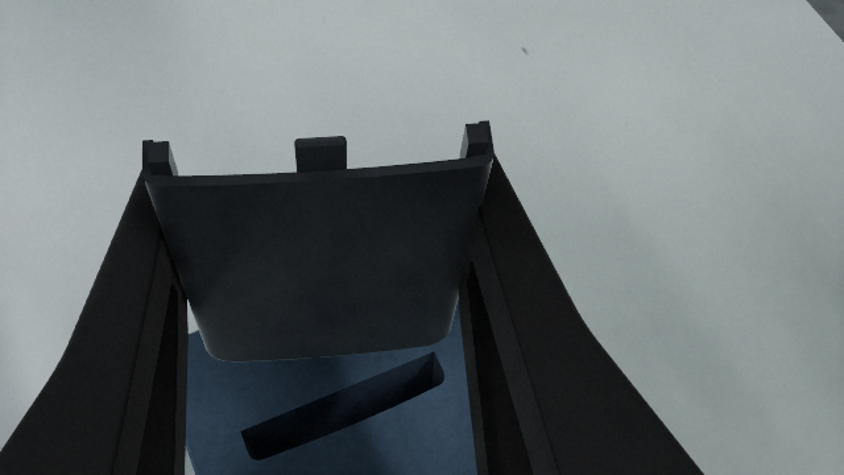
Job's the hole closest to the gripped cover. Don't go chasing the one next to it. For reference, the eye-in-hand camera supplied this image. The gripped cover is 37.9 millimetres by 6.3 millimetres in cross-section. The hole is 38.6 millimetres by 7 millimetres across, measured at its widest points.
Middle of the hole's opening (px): (346, 407)
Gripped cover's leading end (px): (329, 340)
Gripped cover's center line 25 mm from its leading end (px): (326, 277)
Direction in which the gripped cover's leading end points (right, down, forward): [-0.06, 0.44, 0.90]
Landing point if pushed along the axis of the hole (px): (341, 392)
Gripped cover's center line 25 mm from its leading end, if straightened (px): (316, 280)

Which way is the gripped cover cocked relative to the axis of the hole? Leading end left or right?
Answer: Left

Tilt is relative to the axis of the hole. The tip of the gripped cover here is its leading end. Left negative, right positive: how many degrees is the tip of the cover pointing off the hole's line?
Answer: -3°

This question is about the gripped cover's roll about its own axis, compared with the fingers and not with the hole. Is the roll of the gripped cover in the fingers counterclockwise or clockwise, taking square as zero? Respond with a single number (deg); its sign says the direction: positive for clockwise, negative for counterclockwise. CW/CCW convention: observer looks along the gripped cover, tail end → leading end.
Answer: -1

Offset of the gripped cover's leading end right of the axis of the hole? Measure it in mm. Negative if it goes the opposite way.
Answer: -0.3

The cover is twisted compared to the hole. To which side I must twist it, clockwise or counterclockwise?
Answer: Counterclockwise

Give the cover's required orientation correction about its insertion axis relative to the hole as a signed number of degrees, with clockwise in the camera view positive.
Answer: -17°

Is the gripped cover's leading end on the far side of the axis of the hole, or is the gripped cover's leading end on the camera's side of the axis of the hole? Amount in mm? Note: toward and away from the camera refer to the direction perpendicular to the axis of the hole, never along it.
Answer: 2.9 mm to the far side
